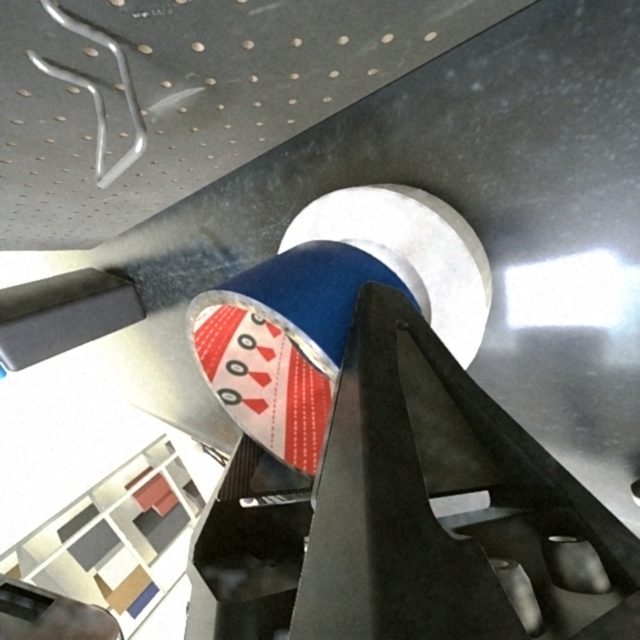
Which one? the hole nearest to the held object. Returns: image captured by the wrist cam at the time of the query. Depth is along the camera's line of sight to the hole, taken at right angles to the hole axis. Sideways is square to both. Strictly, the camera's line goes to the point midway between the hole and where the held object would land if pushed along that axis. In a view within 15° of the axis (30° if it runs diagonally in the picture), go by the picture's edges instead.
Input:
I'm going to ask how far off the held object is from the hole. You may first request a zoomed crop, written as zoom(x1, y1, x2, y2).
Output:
zoom(230, 100, 550, 420)
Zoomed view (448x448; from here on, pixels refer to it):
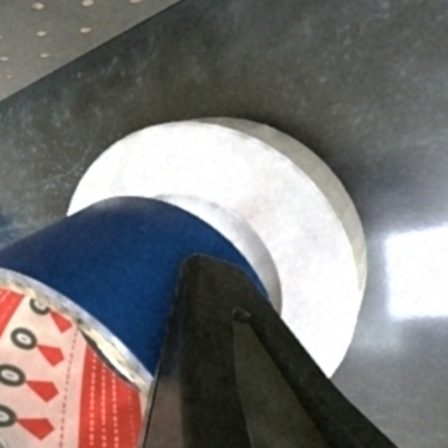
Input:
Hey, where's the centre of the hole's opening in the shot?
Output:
(179, 292)
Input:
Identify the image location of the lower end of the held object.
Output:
(149, 320)
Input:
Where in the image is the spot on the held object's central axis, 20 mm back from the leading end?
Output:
(115, 355)
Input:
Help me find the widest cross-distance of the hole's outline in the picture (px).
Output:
199 px
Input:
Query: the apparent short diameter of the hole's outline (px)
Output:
163 px
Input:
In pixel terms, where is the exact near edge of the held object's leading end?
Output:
(237, 246)
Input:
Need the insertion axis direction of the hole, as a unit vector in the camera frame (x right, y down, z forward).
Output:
[0.55, -0.42, 0.72]
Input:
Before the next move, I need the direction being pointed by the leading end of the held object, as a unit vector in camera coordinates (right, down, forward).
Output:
[0.56, -0.49, 0.67]
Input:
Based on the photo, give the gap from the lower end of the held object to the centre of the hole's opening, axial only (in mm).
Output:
40.2 mm
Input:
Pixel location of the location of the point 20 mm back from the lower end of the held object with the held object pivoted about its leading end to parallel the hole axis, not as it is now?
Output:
(115, 350)
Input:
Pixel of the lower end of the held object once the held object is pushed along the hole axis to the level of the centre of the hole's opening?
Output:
(199, 277)
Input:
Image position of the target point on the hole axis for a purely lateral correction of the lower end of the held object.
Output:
(128, 336)
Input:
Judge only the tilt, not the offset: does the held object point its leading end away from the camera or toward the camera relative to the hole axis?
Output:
Toward
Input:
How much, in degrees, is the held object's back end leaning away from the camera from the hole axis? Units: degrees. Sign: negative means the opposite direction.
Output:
4.1
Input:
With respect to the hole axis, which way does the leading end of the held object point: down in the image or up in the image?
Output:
Up
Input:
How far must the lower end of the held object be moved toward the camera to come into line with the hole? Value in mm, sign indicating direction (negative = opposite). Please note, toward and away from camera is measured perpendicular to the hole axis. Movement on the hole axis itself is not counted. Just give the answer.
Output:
-12.6
